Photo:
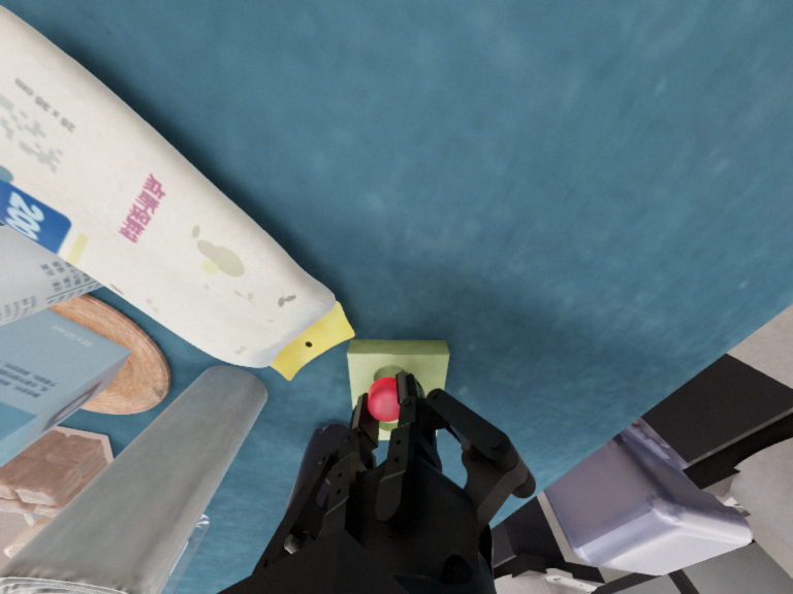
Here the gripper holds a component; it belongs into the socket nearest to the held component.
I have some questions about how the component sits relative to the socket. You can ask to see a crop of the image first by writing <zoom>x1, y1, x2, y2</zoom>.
<zoom>330, 340, 440, 450</zoom>
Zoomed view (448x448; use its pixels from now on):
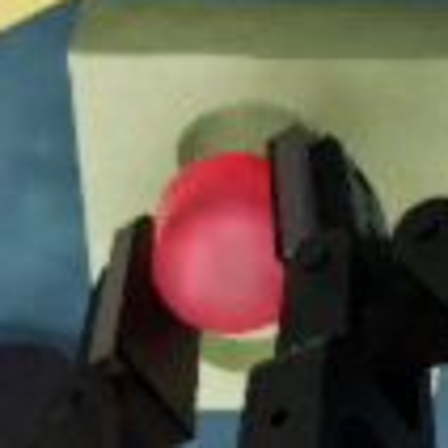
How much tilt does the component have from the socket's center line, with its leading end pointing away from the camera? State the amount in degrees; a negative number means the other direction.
14
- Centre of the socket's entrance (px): [250, 158]
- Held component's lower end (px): [233, 218]
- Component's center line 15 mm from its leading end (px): [233, 270]
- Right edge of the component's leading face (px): [310, 218]
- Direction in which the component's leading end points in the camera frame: [-0.03, -0.25, 0.97]
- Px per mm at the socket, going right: 4.6
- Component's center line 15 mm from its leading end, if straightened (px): [231, 285]
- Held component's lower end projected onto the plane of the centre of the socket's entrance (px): [235, 150]
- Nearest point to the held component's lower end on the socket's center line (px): [249, 226]
